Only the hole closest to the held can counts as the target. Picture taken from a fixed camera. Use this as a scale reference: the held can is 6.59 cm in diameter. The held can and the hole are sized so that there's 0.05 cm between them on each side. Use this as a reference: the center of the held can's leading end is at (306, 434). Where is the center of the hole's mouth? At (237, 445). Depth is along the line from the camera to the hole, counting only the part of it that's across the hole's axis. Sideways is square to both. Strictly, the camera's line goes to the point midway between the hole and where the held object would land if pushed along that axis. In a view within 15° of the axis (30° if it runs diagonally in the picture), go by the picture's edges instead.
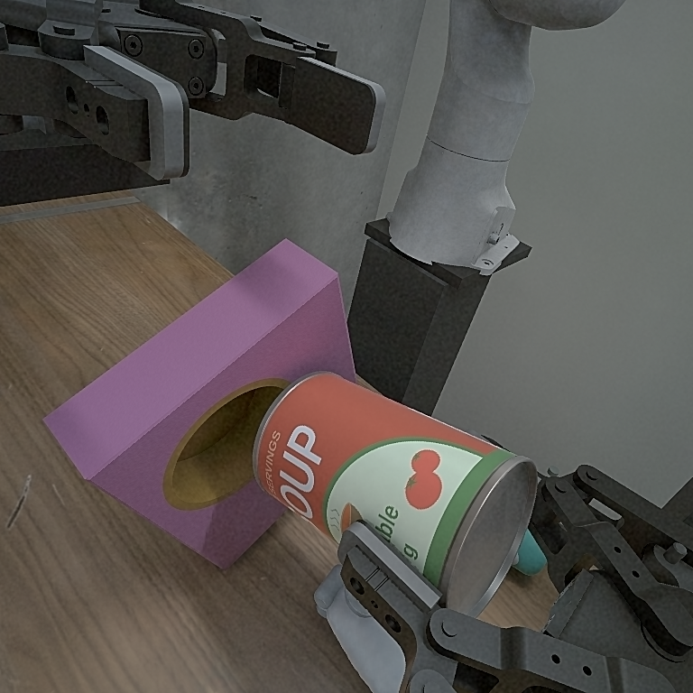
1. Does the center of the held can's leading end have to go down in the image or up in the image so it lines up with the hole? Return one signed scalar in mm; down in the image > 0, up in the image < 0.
25.8

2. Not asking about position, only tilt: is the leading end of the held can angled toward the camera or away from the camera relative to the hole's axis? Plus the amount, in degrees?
away, 15°

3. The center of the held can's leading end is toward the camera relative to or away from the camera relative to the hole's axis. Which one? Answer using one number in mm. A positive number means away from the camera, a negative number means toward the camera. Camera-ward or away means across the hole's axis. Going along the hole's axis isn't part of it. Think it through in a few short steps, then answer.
Leading end at (306, 434), hole at (237, 445)
Gap along the axis ≈ 14.4 mm
Pushed straight in, it lands at (287, 417)
Its miss has a component of 15.6 px away from the camera
Scale that way ≈ 0.99 px/mm
Offset = 15.6 / 0.99 = 15.8 mm
Answer: 15.8

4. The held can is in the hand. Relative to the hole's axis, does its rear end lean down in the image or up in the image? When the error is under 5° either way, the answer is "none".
up

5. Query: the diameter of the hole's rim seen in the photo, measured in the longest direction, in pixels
151 px

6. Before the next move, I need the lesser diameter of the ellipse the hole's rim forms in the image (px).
72 px

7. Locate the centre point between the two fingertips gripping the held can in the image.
(409, 487)

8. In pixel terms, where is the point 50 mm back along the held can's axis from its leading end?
(386, 480)

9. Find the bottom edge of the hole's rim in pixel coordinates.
(183, 500)

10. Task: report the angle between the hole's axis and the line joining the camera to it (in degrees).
61°

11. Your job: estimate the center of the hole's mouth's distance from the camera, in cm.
24.1 cm

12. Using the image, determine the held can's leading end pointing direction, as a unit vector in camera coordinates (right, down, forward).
[-0.73, -0.28, 0.62]
